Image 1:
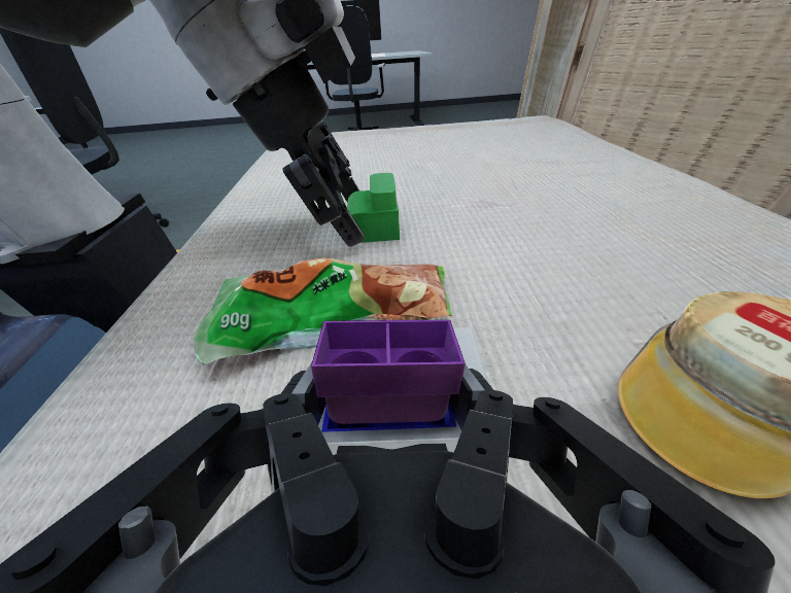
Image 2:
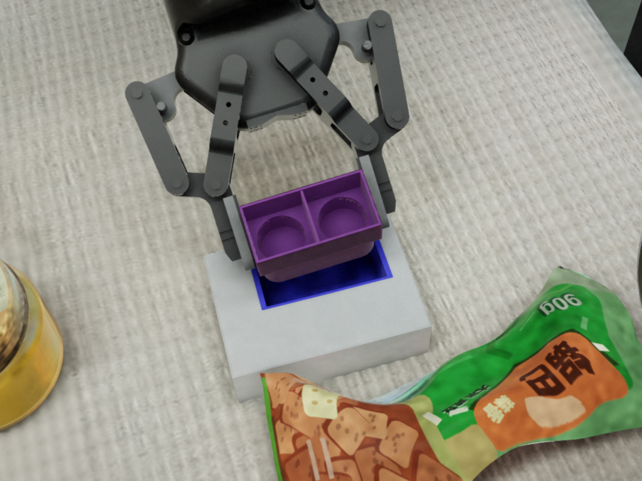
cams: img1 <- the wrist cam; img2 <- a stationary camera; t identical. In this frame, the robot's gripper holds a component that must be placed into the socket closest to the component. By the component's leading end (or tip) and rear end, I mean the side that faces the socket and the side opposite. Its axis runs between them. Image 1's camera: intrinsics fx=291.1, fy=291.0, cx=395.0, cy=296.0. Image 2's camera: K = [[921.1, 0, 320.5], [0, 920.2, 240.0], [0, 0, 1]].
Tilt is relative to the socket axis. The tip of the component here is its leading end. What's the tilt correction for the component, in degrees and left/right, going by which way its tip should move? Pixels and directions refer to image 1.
5° right
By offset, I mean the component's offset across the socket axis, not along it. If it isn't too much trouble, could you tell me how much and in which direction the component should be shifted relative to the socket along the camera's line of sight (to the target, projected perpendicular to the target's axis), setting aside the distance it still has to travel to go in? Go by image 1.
6.5 mm away from the camera
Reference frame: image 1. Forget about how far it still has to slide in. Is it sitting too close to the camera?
Yes
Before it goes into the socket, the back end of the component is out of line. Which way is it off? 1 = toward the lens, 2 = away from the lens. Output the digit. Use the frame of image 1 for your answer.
2
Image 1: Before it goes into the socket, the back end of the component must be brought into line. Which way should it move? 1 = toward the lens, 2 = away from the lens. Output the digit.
1
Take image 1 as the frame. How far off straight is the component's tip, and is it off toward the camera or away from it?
10°, toward the camera
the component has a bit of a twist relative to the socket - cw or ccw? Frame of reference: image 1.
ccw
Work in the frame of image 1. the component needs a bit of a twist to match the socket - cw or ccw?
cw
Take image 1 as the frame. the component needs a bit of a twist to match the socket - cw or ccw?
cw
